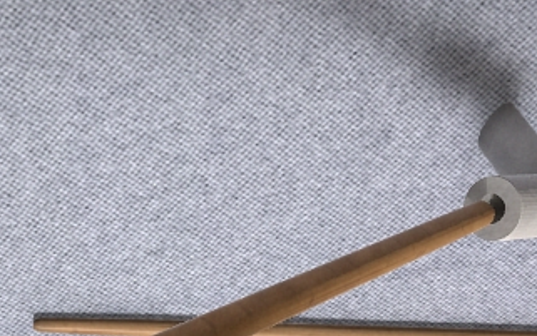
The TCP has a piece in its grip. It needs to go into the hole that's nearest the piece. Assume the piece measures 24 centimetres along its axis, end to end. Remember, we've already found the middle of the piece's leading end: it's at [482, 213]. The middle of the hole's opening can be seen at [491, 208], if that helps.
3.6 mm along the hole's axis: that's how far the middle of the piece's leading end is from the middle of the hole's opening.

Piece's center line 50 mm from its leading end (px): [387, 254]
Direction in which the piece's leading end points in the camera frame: [0.64, -0.24, 0.73]
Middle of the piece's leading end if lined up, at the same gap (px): [483, 209]
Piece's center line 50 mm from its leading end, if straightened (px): [352, 221]
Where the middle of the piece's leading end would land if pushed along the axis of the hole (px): [490, 212]

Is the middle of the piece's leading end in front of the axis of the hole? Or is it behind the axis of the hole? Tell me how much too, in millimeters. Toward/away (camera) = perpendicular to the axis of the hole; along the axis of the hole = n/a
0 mm

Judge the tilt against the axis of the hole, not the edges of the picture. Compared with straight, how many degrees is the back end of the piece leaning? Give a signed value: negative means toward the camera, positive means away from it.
-9.2°

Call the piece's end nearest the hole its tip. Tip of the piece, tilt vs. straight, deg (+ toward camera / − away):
-9.2°

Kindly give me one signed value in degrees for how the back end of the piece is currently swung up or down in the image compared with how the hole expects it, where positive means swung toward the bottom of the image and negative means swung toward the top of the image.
+8.4°

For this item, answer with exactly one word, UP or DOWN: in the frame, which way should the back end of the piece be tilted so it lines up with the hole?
UP
